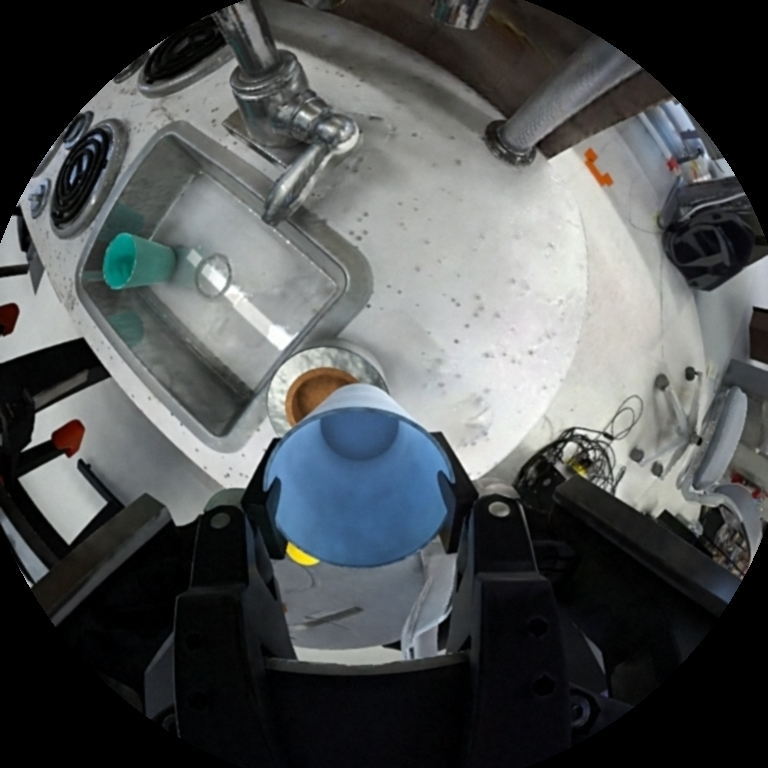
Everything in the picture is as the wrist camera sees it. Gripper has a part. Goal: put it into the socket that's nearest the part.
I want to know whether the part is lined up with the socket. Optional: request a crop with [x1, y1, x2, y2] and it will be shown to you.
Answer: [220, 300, 530, 610]
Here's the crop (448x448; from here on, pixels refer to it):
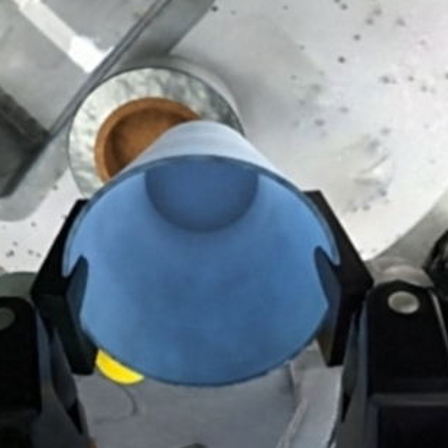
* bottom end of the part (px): (201, 178)
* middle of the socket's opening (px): (154, 158)
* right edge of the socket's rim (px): (207, 168)
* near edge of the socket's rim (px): (163, 108)
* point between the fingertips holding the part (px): (201, 220)
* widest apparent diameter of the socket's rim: 105 px
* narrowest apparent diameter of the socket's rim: 96 px
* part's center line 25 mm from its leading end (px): (201, 205)
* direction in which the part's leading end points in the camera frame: [-0.08, -0.16, 0.98]
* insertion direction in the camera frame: [-0.07, -0.29, 0.96]
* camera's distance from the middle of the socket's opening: 15.7 cm
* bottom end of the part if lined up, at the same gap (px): (145, 187)
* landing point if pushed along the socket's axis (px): (202, 150)
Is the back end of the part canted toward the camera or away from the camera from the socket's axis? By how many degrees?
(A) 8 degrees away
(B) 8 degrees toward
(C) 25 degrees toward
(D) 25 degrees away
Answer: B
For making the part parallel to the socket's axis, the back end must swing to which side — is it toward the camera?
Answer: no
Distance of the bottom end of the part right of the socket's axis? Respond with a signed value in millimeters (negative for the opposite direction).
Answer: 17
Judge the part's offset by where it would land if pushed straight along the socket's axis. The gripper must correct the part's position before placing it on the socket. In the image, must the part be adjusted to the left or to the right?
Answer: To the left
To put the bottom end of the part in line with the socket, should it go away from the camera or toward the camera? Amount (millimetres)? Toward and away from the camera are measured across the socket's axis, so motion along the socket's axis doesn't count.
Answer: 7 mm away
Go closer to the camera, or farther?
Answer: Farther.
